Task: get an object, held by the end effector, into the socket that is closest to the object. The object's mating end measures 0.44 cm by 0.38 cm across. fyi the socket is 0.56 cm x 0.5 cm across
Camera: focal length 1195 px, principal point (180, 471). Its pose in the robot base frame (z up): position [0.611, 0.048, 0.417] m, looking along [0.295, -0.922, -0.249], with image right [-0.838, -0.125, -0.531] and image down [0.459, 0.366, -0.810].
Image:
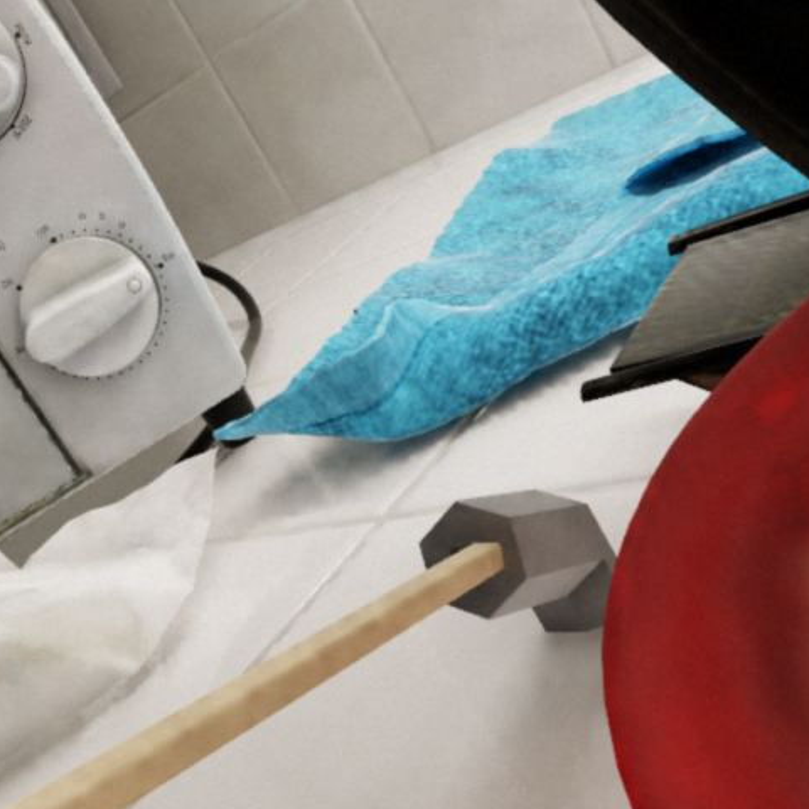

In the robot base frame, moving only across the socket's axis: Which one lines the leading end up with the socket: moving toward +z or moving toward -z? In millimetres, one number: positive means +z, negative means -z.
0.1
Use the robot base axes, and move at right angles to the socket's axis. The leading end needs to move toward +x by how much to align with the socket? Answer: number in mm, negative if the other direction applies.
2.8
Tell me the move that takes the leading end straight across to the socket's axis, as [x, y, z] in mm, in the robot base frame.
[2.8, -1.3, 0.1]
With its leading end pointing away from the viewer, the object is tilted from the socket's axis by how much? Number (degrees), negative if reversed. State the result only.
0
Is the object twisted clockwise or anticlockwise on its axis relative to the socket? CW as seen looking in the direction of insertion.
clockwise
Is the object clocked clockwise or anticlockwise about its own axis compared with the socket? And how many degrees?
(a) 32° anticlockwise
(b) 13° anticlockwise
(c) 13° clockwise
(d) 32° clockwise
c
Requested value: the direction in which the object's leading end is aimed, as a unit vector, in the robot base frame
[-0.38, -0.85, -0.36]
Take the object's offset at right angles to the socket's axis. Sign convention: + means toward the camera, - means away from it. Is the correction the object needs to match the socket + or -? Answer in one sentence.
The correction is -.
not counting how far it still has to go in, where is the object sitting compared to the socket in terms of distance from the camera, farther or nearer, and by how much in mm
nearer, 3.1 mm
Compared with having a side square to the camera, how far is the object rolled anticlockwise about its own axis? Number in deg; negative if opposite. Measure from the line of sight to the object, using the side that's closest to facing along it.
-27
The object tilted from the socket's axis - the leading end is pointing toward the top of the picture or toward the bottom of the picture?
up
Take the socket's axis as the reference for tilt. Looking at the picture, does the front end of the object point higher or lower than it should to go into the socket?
higher
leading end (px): (487, 556)
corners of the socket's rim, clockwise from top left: (448, 547), (483, 538), (493, 573), (458, 582)
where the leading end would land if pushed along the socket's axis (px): (491, 555)
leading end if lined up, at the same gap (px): (467, 561)
